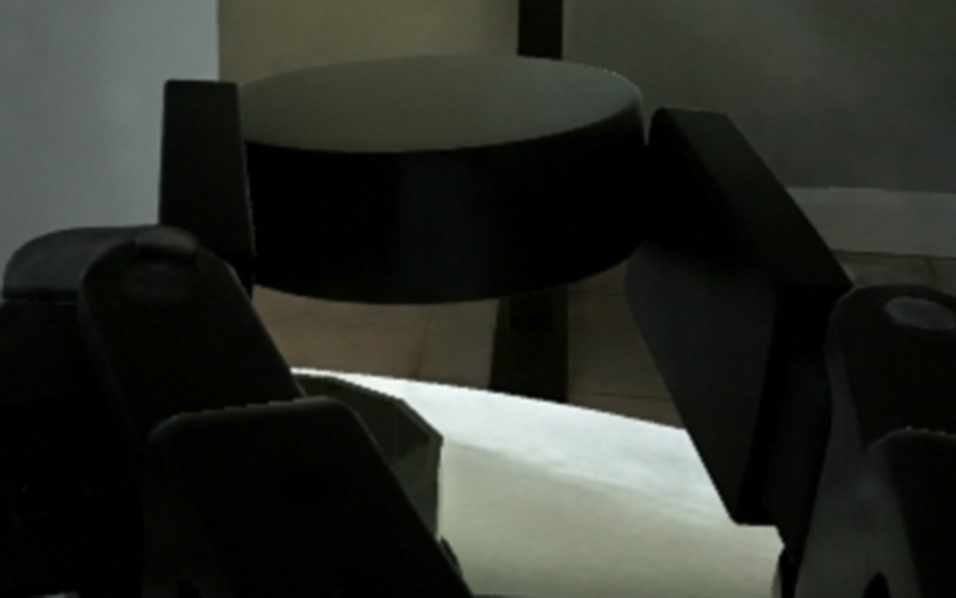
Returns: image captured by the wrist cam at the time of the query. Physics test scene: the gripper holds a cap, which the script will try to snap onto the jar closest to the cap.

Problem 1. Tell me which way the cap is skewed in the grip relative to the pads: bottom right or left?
right
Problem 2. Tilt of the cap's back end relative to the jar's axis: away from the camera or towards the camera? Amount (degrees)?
away, 1°
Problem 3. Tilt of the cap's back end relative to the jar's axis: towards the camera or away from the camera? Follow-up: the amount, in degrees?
away, 1°
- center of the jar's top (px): [260, 443]
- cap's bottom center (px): [424, 234]
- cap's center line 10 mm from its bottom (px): [417, 139]
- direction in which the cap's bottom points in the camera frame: [0.08, 0.98, 0.15]
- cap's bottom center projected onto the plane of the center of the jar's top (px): [421, 447]
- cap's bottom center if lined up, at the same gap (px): [259, 231]
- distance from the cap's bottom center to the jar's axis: 0.0168 m
